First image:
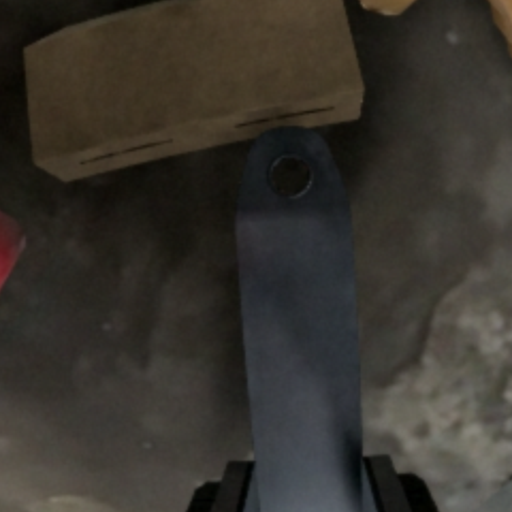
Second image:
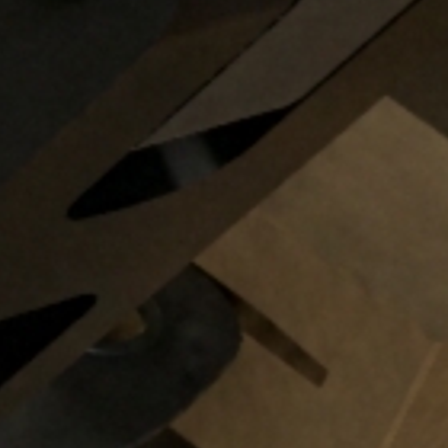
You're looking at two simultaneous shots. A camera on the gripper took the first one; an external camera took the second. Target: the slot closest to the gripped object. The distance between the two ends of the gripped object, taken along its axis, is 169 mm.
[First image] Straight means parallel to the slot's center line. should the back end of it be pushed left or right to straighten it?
right

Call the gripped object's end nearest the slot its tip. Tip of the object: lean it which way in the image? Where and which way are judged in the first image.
Left

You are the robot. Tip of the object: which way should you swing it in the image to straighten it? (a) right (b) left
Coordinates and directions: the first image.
b

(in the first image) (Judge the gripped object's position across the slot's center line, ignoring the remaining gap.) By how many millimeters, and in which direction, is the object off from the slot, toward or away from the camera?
2.0 mm toward the camera

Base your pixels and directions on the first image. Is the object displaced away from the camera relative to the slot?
No

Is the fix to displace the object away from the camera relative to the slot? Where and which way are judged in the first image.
Yes

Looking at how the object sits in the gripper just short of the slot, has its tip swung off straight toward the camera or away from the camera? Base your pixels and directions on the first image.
Its tip has swung 10.0° toward the camera.

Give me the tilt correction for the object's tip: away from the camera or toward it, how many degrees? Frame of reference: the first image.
Away from the camera, 10.0°
